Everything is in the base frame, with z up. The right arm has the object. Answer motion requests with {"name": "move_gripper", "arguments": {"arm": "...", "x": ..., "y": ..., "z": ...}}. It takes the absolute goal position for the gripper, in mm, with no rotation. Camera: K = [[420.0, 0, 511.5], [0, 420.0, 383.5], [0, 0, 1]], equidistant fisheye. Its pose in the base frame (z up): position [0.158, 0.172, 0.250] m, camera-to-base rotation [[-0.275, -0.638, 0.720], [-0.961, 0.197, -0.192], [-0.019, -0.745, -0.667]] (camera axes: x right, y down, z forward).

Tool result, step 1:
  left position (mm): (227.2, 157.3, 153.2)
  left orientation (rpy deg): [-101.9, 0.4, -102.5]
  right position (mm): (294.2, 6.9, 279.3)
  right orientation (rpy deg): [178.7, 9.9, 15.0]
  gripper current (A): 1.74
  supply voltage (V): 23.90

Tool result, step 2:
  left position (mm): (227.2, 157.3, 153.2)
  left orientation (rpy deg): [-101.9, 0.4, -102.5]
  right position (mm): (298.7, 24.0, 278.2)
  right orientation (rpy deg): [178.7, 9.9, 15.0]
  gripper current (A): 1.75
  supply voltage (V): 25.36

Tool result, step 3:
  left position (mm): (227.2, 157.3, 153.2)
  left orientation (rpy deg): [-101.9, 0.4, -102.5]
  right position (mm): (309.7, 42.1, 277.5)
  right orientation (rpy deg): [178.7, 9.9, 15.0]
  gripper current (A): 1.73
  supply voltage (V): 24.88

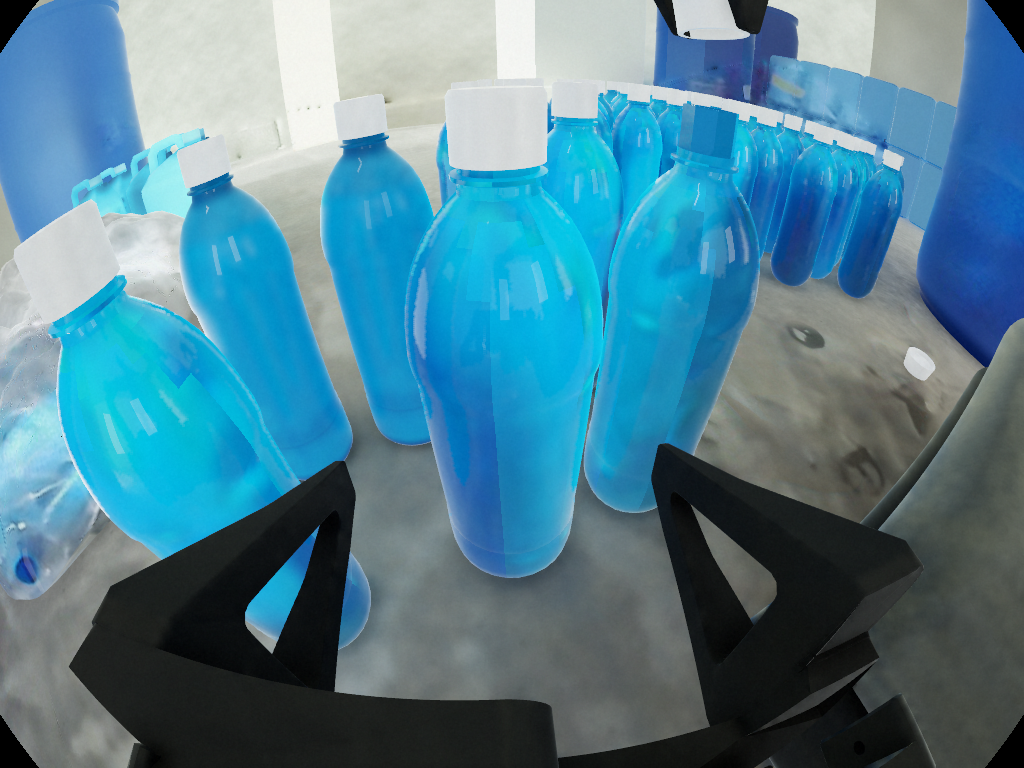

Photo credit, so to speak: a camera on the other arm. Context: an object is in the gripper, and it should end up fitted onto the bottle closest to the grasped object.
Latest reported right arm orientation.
[178.7, 9.9, 15.0]
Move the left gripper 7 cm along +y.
{"name": "move_gripper", "arguments": {"arm": "left", "x": 227.2, "y": 227.3, "z": 153.2}}
